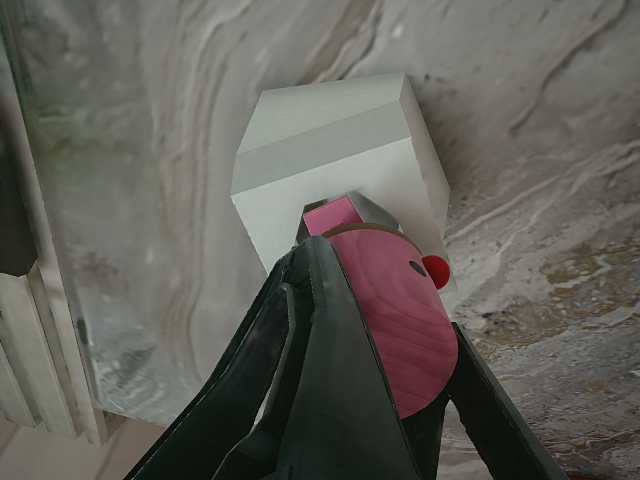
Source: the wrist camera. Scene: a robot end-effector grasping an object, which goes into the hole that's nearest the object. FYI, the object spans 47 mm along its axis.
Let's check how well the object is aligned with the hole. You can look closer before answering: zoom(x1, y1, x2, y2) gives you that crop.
zoom(200, 70, 510, 380)
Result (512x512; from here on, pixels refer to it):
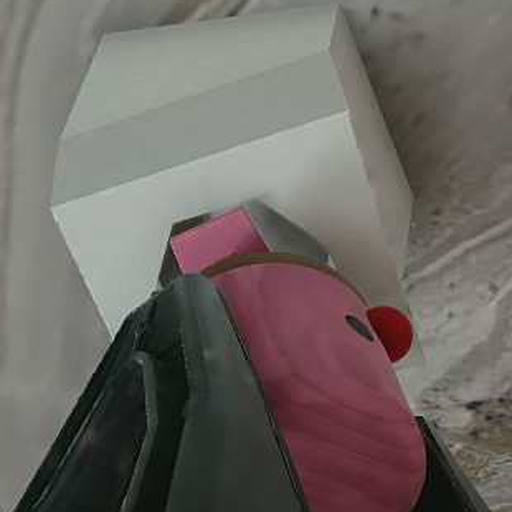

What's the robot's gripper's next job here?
Tilt the object's rear end 4.0° left, pivoting on its leading end. Move the object 3.1 mm to the far side. Then slide it straight in.

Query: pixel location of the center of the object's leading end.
(244, 291)

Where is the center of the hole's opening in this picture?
(246, 294)

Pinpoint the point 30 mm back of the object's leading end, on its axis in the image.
(275, 410)

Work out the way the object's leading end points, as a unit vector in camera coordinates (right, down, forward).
[-0.10, -0.52, 0.85]

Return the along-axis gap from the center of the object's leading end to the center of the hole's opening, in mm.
3.7 mm

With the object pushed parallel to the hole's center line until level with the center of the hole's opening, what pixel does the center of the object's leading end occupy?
(242, 278)

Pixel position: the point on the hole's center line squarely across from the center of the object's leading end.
(248, 307)

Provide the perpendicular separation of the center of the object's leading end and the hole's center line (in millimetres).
3.2 mm
